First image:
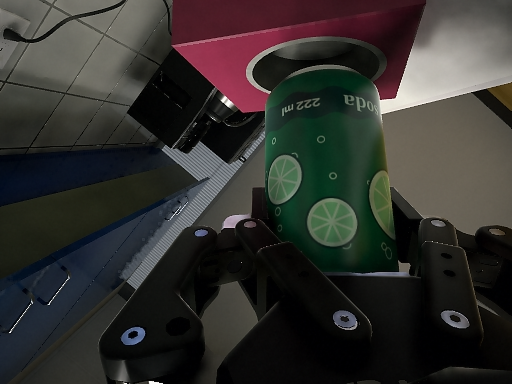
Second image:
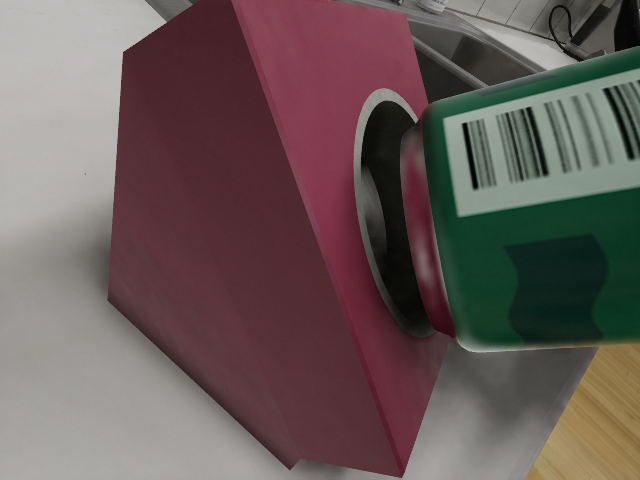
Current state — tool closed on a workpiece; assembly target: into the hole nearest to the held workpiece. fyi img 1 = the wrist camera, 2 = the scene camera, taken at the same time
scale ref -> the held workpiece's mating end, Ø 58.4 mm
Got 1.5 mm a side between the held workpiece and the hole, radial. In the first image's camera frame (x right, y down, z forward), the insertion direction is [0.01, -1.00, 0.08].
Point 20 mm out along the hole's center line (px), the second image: [490, 198]
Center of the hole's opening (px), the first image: [313, 73]
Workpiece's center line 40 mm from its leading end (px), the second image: [613, 200]
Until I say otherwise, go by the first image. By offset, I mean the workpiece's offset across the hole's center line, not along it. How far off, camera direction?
13 mm too far from the camera.
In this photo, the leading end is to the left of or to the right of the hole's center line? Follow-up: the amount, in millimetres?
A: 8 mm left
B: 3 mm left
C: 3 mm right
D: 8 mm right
C
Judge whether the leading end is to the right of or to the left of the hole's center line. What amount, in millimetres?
Right, 3 mm
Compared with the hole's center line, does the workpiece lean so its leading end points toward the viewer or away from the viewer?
Away
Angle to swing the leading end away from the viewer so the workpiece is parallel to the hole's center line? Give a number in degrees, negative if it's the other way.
-12
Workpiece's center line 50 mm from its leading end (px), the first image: [324, 182]
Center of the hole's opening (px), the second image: [413, 212]
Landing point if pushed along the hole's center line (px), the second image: [401, 234]
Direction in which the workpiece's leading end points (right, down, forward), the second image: [-0.92, 0.16, 0.36]
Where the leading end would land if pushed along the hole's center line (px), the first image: [319, 83]
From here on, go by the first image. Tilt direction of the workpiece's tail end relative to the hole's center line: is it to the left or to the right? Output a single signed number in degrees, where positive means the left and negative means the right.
-2
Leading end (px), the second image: [421, 231]
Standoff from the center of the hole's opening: 5 mm
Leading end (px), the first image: [319, 93]
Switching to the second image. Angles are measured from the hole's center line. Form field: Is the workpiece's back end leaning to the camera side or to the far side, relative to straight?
The back end leans 12° to the far side.
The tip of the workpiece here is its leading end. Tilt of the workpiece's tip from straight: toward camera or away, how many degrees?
Toward, 12°
